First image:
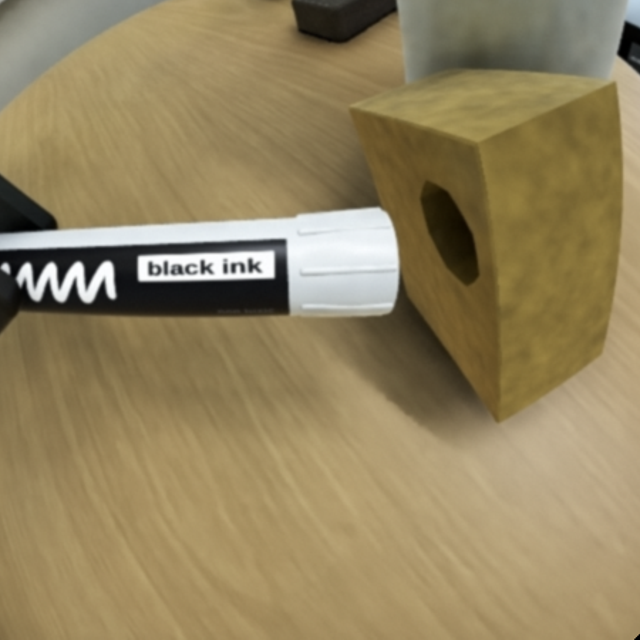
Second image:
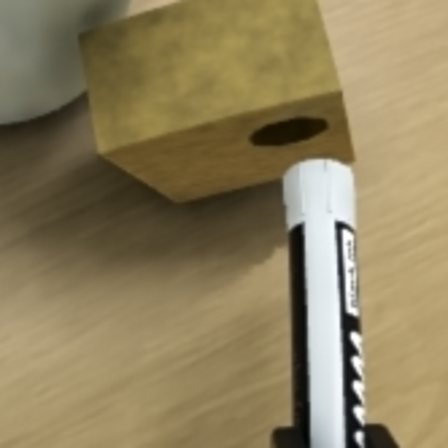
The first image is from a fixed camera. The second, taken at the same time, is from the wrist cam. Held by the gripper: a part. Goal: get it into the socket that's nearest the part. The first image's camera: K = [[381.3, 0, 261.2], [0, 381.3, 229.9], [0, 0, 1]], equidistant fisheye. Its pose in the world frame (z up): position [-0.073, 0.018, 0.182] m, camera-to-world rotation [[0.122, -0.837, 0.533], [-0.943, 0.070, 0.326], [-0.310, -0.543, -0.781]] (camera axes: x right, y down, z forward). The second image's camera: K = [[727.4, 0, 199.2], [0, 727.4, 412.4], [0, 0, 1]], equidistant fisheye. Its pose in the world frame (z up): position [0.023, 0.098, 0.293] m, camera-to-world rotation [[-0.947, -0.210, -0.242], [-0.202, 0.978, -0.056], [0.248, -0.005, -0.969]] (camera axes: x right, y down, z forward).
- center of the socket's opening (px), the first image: (447,233)
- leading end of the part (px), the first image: (385,261)
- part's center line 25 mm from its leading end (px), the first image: (248,268)
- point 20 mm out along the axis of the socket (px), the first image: (362,273)
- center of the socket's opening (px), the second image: (288,132)
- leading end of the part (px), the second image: (318,178)
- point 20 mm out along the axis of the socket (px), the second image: (303,199)
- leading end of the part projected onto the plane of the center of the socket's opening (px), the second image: (305,124)
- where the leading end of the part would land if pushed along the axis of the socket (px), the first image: (458,227)
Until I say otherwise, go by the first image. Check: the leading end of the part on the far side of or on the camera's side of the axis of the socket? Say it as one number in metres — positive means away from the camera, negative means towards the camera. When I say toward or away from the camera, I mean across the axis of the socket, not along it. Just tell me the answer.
-0.007
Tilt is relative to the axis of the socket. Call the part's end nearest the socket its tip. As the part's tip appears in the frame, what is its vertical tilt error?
Tip tilted down
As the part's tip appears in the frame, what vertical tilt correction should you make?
Tip tilted up
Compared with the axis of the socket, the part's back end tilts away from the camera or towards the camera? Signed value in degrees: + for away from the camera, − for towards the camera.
-5
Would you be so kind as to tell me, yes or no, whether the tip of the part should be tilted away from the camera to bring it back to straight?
No
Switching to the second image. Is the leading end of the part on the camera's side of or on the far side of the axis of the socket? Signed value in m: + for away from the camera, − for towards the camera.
-0.004
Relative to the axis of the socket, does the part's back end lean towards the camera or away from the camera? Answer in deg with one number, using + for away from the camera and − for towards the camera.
-19
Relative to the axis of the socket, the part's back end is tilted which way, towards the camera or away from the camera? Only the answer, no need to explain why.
towards
